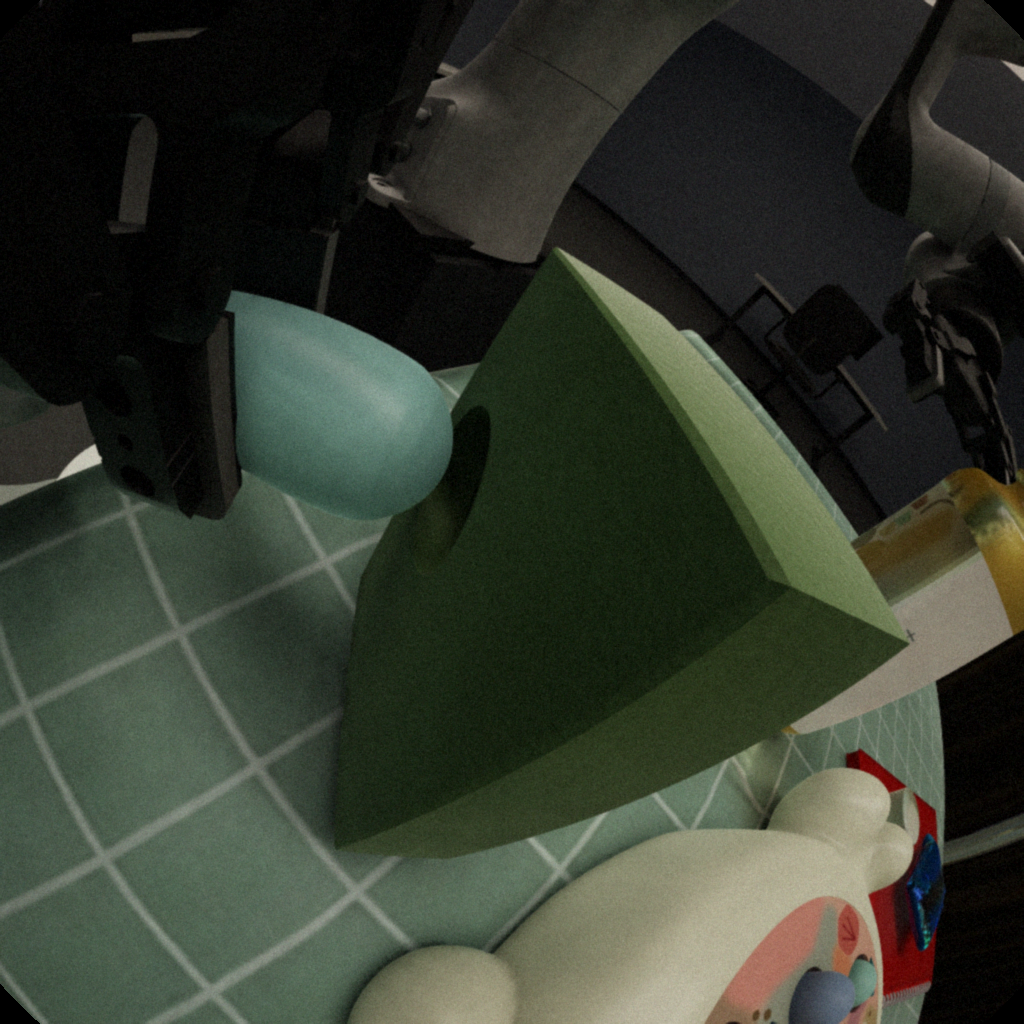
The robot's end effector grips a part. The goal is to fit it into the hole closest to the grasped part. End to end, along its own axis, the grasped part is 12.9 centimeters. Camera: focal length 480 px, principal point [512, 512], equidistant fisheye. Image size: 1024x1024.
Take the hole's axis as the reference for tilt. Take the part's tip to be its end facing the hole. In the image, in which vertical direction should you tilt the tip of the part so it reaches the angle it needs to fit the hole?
Up
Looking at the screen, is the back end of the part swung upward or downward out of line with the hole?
upward
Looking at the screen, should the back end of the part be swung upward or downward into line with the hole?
downward
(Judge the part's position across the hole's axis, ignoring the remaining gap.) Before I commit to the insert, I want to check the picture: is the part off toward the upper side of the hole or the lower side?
It's off toward the upper side in the picture.
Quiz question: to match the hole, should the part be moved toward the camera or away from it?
Toward it
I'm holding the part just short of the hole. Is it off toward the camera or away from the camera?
It's off away from the camera.
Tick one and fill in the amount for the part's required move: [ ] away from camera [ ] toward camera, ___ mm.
Toward camera, 3 mm
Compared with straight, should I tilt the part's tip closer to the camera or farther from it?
Farther from the camera.
